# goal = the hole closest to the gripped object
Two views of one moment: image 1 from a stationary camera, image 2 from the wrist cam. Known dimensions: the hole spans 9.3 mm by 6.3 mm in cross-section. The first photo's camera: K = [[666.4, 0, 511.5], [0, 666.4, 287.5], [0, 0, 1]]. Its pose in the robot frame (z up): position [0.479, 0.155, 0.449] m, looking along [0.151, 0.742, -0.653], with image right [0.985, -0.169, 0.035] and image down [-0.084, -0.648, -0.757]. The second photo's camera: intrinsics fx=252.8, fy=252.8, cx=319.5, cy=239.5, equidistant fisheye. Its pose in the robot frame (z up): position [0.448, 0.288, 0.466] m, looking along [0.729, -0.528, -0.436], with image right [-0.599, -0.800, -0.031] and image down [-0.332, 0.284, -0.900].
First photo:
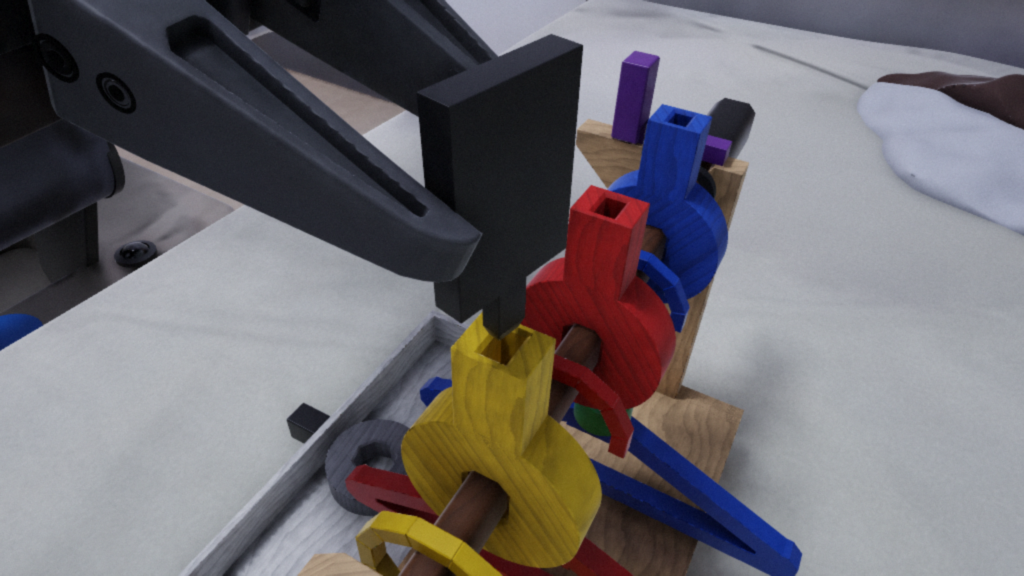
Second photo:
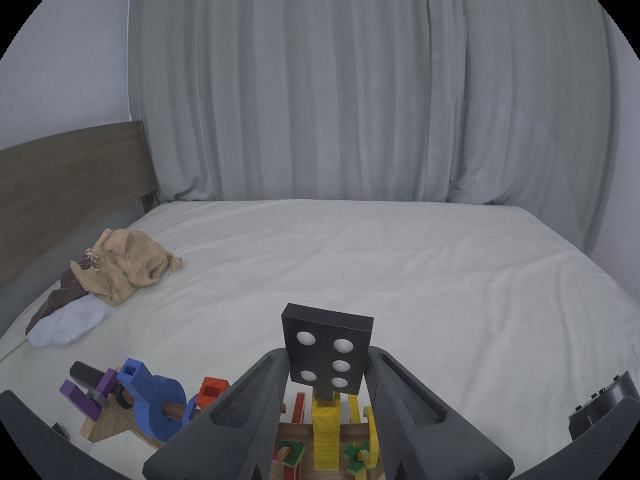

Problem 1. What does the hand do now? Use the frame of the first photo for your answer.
Twist the gripped object 14° counterclockwise, as seen from its back end. Then push it straight in.
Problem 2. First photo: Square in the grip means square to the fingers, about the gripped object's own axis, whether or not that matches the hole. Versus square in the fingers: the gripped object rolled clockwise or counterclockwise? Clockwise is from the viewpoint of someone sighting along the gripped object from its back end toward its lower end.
clockwise
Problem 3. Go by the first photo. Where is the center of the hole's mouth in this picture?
[503, 342]
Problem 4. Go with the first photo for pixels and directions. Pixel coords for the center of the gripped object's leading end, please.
[503, 330]
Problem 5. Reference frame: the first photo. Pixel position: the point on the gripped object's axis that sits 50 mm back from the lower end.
[505, 108]
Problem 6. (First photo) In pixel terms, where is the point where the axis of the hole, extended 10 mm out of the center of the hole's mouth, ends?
[505, 307]
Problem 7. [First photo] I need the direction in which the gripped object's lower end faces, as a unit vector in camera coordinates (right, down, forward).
[-0.01, 0.74, 0.67]
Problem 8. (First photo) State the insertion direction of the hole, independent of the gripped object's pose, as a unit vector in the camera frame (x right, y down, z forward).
[-0.04, 0.76, 0.65]
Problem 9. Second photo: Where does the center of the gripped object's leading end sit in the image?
[325, 398]
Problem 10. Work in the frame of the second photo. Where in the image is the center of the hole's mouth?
[326, 400]
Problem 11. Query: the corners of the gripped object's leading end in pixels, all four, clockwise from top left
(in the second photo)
[319, 393], [333, 396], [331, 403], [317, 399]
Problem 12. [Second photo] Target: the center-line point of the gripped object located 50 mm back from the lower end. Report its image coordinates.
[327, 331]
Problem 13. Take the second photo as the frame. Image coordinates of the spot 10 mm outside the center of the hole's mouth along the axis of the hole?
[325, 391]
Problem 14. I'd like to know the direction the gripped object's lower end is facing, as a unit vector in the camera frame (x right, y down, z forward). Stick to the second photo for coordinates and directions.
[0.00, 0.89, 0.45]
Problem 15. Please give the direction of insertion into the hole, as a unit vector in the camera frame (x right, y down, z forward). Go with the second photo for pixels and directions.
[0.03, 0.90, 0.44]
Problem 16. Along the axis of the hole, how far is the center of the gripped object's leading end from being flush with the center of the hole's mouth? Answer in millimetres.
3.2 mm
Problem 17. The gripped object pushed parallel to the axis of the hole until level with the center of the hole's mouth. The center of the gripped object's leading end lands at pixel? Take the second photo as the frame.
[325, 401]
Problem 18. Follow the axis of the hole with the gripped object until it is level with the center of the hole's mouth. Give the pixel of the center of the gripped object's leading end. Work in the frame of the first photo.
[503, 341]
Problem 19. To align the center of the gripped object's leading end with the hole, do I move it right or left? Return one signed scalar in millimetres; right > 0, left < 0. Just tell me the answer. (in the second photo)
0.4
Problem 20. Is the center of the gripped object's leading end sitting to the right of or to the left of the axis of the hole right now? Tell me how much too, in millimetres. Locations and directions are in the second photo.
left, 0.4 mm
